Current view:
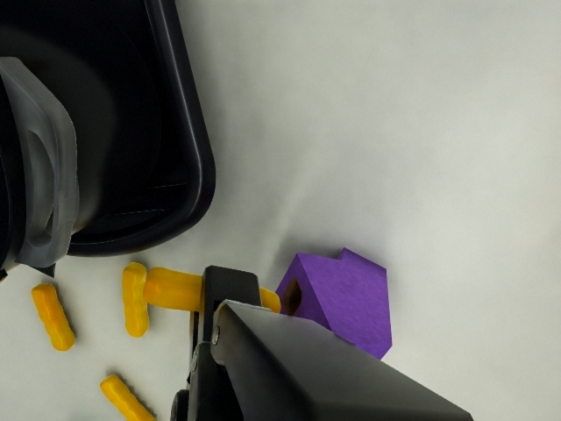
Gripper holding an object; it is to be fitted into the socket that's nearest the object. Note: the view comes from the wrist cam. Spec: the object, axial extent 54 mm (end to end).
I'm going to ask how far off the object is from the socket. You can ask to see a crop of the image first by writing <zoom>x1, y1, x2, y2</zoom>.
<zoom>140, 220, 340, 420</zoom>
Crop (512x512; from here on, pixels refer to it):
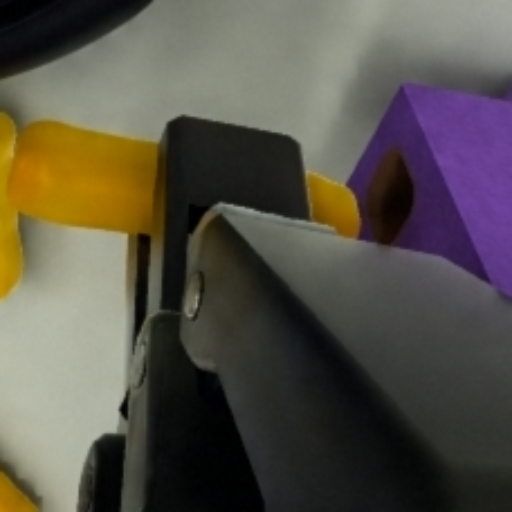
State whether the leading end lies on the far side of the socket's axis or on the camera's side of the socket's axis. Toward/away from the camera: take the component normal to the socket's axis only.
Camera's side
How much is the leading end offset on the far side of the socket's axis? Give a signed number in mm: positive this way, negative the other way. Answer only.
-6.9
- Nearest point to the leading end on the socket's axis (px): (336, 191)
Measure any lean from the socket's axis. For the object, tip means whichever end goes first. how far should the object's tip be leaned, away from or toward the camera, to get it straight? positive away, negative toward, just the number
+5°
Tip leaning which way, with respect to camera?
Toward the camera.
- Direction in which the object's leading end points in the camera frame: [0.91, 0.27, 0.33]
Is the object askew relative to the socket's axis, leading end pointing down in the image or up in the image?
Down
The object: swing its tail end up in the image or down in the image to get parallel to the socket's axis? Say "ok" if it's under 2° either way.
Down
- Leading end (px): (351, 228)
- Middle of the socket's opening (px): (389, 198)
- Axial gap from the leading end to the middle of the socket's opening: 10.3 mm
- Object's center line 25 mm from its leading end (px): (204, 200)
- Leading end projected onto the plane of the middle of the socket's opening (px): (405, 234)
